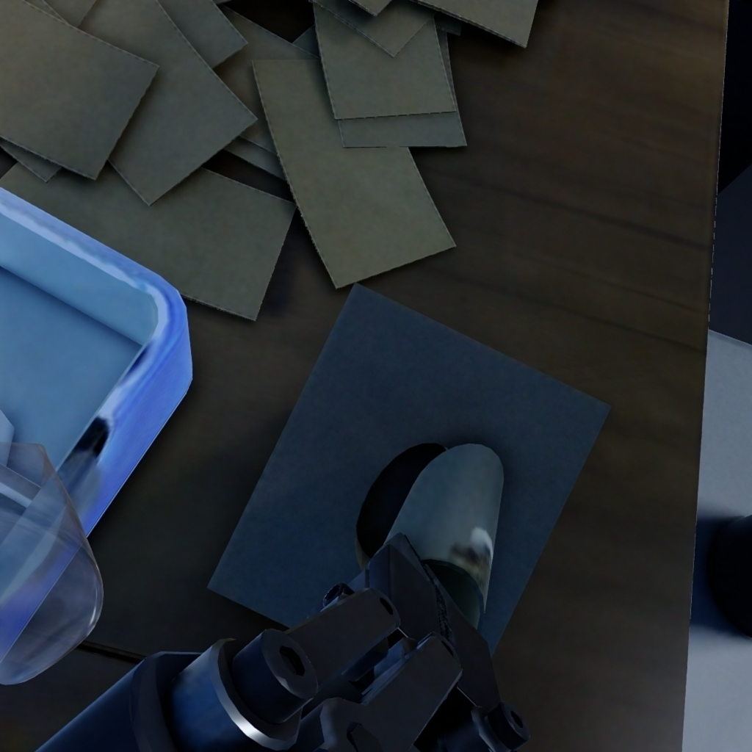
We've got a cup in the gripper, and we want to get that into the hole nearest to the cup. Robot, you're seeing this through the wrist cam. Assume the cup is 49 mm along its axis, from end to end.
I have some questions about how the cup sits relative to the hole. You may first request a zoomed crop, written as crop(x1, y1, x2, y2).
crop(280, 300, 580, 600)
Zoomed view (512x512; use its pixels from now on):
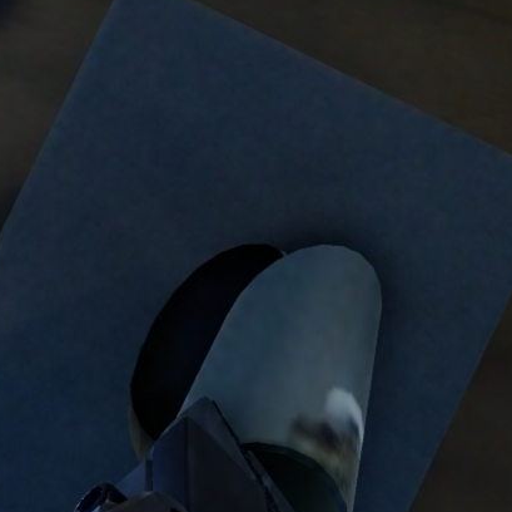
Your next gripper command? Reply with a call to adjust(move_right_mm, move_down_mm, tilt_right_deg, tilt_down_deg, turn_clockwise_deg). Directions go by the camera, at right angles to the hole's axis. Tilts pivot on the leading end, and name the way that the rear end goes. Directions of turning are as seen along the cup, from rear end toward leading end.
adjust(-11.5, 7.1, 16, -29, 0)
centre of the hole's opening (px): x=219, y=364
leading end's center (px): x=298, y=329
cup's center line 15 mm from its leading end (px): x=279, y=391
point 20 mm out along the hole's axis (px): x=226, y=386
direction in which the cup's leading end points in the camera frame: [0.26, -0.48, 0.84]
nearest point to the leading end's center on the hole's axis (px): x=223, y=376
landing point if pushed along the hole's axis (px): x=290, y=320
